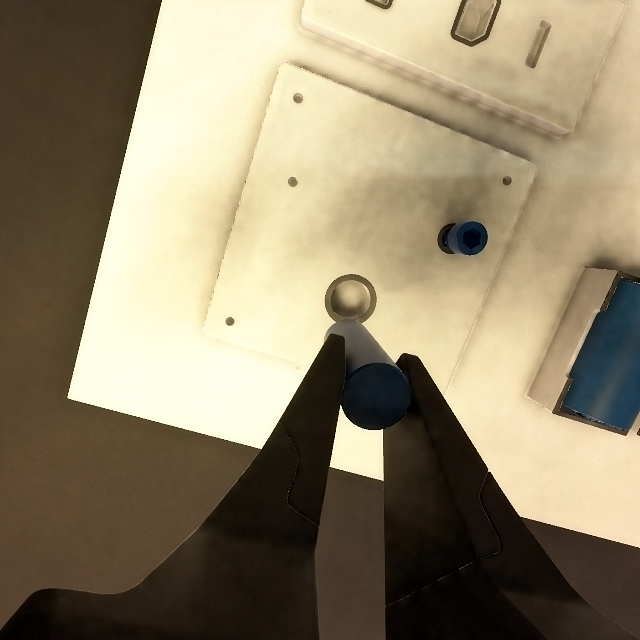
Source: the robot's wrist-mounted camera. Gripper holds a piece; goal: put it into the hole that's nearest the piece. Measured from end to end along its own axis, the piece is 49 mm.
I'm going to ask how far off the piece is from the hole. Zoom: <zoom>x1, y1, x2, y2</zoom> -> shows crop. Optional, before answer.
<zoom>220, 230, 400, 410</zoom>
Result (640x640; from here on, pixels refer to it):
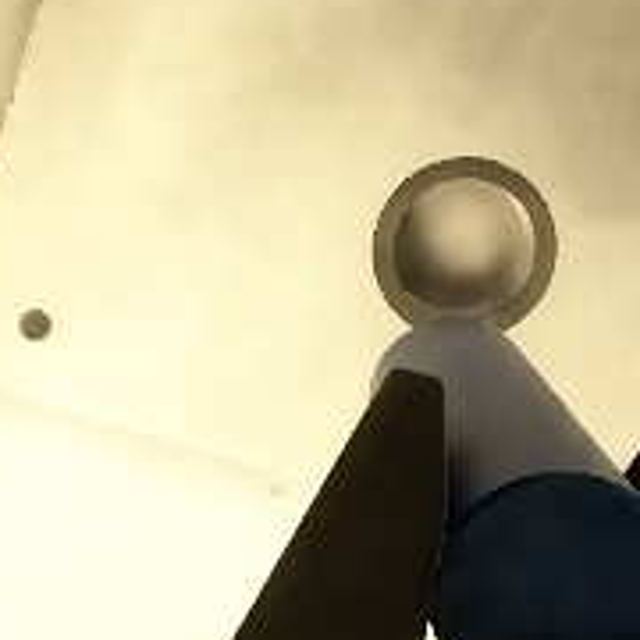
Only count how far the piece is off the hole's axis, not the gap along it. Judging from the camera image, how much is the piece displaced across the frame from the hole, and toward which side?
7 mm toward the left
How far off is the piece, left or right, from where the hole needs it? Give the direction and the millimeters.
7 mm left
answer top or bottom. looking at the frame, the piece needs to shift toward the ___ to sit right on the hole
top
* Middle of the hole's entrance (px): (465, 250)
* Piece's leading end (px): (451, 399)
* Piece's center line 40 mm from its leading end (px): (529, 545)
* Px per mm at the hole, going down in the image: 8.3
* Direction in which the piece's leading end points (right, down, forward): [-0.07, -0.20, 0.98]
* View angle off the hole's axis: 13°
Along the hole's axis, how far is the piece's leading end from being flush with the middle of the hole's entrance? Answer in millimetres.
Hard to tell when looking along the axis: roughly 20 to 38 mm. A side view would settle it.
